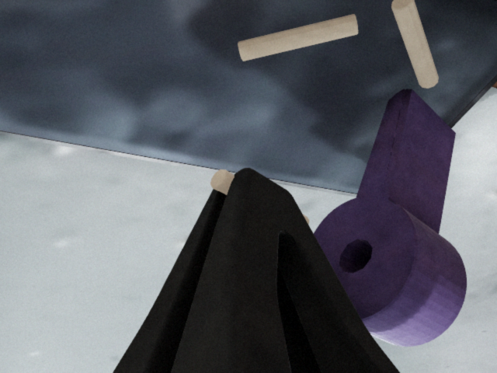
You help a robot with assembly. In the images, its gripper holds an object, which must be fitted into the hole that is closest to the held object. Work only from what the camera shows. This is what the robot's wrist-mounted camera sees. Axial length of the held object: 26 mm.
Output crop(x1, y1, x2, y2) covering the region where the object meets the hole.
crop(130, 113, 390, 373)
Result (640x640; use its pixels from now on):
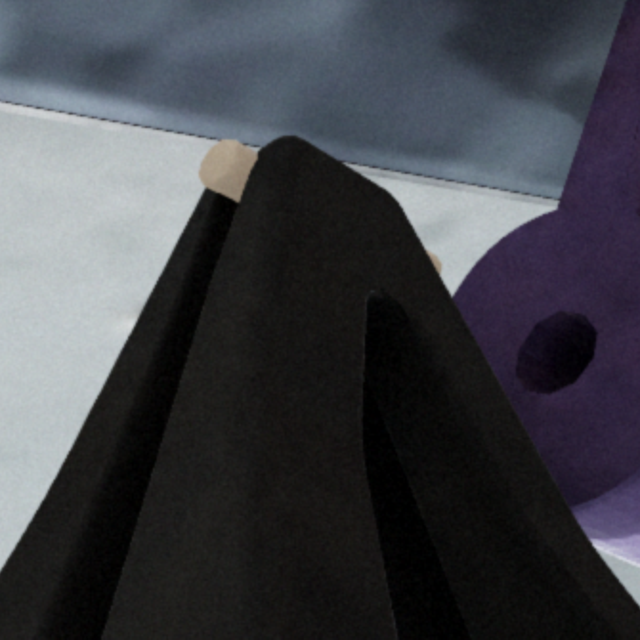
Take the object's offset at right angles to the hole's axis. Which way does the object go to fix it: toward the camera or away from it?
Toward the camera, 3.9 mm.
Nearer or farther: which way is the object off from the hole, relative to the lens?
Farther
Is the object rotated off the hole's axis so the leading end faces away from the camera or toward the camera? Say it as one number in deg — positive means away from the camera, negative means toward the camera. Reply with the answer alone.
-1
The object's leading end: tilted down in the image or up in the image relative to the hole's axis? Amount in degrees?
Up, 1 degree
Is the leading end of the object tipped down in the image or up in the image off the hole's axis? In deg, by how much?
Up, 1 degree
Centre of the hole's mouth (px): (555, 352)
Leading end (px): (423, 275)
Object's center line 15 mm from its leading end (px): (312, 214)
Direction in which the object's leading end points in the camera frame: [0.68, 0.39, 0.62]
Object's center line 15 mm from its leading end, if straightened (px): (314, 213)
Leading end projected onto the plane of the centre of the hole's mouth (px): (528, 335)
